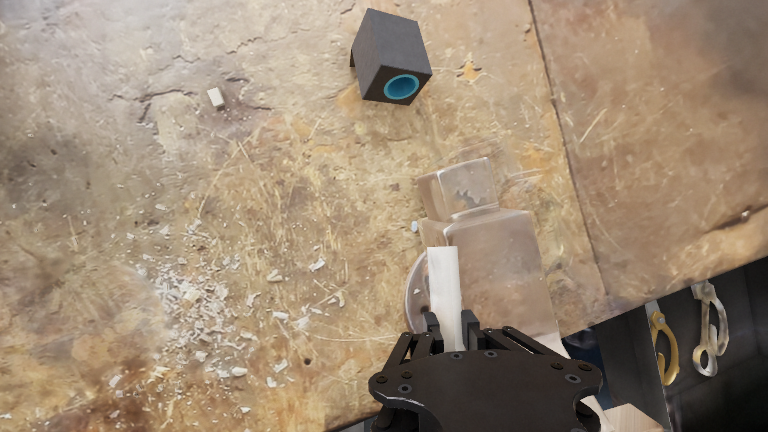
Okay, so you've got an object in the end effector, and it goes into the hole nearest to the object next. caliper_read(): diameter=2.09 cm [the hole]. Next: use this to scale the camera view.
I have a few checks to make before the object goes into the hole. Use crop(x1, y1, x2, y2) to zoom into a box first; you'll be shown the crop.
crop(220, 70, 580, 430)
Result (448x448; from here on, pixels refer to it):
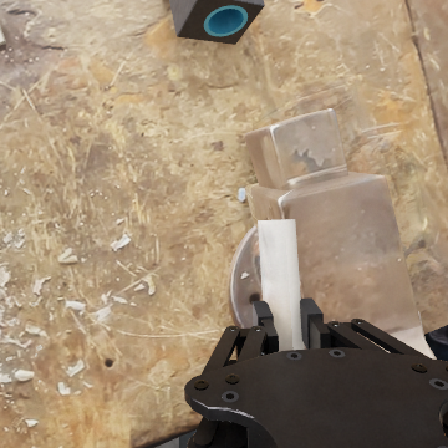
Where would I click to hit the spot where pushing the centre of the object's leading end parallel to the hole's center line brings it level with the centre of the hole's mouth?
(226, 21)
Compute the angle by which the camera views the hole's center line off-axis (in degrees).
52.5
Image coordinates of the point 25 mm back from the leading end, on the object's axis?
(279, 270)
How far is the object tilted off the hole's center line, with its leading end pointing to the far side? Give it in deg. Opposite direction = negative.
-11.5
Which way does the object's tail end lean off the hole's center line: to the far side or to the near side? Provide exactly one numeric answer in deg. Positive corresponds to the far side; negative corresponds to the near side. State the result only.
11.5
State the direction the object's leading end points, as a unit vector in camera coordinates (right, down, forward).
[-0.05, -1.00, 0.06]
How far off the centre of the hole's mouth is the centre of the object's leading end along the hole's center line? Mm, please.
119 mm
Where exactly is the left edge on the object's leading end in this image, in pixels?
(257, 220)
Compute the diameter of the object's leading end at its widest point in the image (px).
37
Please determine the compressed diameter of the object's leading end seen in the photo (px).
2
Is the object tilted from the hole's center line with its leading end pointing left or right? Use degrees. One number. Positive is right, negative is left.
10.4
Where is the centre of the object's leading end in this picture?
(276, 219)
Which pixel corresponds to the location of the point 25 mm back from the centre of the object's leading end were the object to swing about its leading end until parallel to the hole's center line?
(289, 269)
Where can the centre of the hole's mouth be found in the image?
(225, 21)
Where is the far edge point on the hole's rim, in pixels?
(228, 32)
